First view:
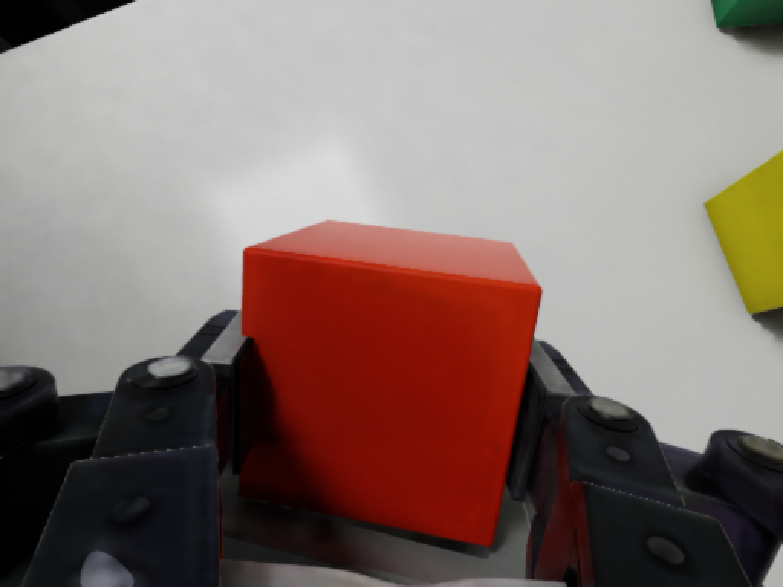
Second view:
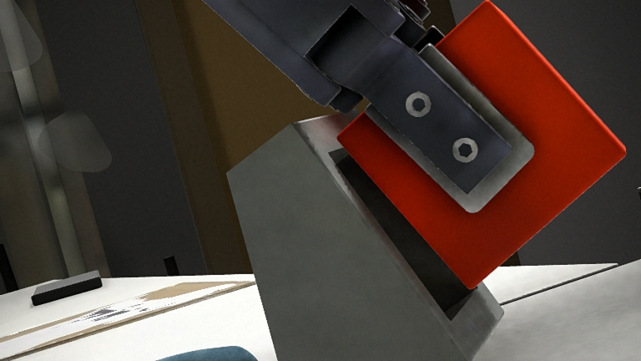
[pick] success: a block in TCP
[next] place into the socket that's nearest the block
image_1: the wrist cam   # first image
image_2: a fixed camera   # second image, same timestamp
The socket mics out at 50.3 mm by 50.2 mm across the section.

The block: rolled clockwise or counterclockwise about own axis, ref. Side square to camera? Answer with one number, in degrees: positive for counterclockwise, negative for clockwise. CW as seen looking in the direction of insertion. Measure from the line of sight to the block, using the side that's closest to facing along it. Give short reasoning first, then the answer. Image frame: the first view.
Across its leading end, its midline runs from [283, 431] to [488, 468]
Square to the camera, that would run from [279, 437] to [487, 461]
So it's rolled about 6° clockwise
So: -6
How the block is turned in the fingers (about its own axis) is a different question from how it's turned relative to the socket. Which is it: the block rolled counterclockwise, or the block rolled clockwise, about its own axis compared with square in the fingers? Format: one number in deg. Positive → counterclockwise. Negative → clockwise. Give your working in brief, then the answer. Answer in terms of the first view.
Across its leading end, its midline runs from [283, 431] to [488, 468]
Square in the fingers, that would run from [278, 441] to [485, 457]
So it's rolled about 10° clockwise
So: -10
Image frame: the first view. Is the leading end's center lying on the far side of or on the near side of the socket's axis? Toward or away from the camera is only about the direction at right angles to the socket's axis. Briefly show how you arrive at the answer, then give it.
The first view: leading end at [383, 449], socket at [378, 461]
The second view: leading end at [415, 207], socket at [407, 224]
Let g be the gap along the axis, d the offset away from the first view's camera, and s the offset to the right in the first view
s ≈ 0.5 mm
In the first view it looks 2.7 mm out along the axis: 0.87 g + 0.49 d = 2.7
In the second view it looks -2.1 mm across the axis (down is positive): 1.0 d + 0.05 s = -2.1
Solving: g = 4.3 mm, d = -2.1 mm
So: Near side
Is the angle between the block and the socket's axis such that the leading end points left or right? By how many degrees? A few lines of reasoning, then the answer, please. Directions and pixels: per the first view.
Leading end at [383, 449]
30 mm back along its center line: [396, 330]
If it were straight, that would be at [406, 328]
The difference has a component of 9.3 px left
At about 4.5 px/mm, that's 9.3 / 4.5 = 2.1 mm
Its tail end leans asin(2.1 / 30) = 4° that way, so its leading end points right
So: Right, 4°
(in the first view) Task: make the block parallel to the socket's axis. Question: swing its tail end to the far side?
Yes
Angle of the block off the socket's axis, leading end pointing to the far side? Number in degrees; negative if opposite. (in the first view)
5
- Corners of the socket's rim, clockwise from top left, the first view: [310, 399], [476, 437], [489, 560], [233, 495]
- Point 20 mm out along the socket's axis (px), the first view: [393, 384]
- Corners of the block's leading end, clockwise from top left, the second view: [334, 137], [367, 134], [487, 270], [469, 291]
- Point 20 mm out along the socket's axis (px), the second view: [469, 178]
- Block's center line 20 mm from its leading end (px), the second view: [473, 155]
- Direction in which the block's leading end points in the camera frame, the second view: [-0.73, 0.66, 0.17]
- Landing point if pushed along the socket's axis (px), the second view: [402, 217]
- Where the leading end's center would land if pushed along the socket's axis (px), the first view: [379, 466]
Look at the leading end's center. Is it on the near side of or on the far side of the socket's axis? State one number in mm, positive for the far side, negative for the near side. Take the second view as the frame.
-0.6
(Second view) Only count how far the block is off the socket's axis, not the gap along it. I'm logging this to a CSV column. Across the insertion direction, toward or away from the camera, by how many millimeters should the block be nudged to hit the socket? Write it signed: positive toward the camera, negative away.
-0.6
